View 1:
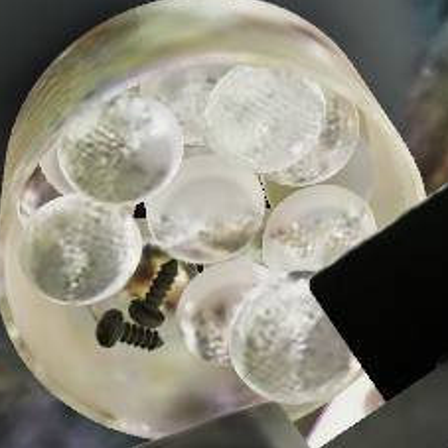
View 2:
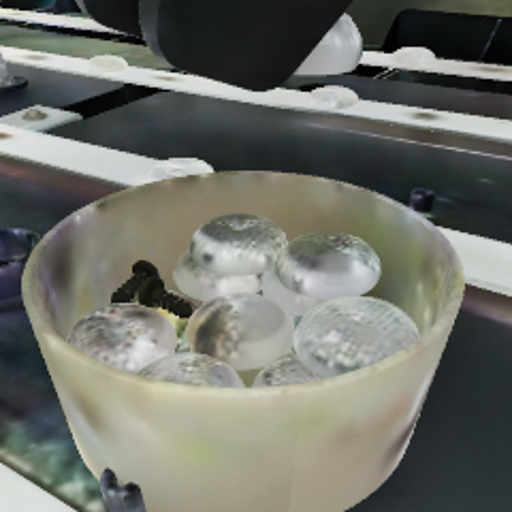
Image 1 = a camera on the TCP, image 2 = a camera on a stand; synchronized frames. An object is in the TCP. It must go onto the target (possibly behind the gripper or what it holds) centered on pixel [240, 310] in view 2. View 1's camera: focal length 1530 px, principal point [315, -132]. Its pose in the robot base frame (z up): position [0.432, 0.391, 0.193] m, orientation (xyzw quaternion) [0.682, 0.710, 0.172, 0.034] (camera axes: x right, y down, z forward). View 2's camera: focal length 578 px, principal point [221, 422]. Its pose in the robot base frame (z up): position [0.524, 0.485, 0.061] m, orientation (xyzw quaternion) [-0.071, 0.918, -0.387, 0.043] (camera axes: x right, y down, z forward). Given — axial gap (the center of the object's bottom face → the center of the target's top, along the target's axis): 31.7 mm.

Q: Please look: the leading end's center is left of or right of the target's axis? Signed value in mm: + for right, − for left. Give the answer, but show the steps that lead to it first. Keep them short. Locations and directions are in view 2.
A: Leading end at [274, 55], target at [240, 310]
Gap along the axis ≈ 31.7 mm
Pushed straight on, it lands at [265, 337]
Its miss has a component of 25.1 px right
Scale that way ≈ 7.45 px/mm
Offset = 25.1 / 7.45 = 3.4 mm
Answer: 3.4

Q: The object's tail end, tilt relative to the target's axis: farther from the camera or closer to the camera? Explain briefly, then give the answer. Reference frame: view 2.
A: If it were straight, the object would be seen about 78° from end-on
It's seen about 81° from end-on
Its tail end leans 81 - 78 = 3° farther from the camera, so its leading end points closer to the camera
Answer: Farther

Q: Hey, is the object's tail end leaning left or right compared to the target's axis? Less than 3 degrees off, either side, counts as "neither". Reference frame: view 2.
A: Right

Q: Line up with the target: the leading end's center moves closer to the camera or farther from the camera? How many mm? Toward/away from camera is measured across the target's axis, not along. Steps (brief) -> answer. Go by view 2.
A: View 2: leading end at [274, 55], target at [240, 310]
View 1: leading end at [298, 332], target at [209, 222]
Let g be the gap along the axis, d the offset away from view 2's camera, and s the offset to the right in view 2
s ≈ 3.4 mm
In view 2 it looks 23.0 mm out along the axis: 0.84 g + 0.55 d - 0.01 s = 23.0
In view 1 it looks 6.7 mm across the axis (right is positive): -0.99 d + 0.14 s = 6.7
Solving: g = 31.5 mm, d = -6.3 mm
Answer: 6.3 mm farther
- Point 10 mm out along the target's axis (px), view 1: [219, 263]
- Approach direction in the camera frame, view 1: [-0.19, -0.29, 0.94]
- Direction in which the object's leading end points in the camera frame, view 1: [-0.14, -0.20, 0.97]
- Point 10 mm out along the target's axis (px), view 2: [240, 243]
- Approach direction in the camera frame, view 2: [0.02, 0.72, 0.70]
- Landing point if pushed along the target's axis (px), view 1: [255, 193]
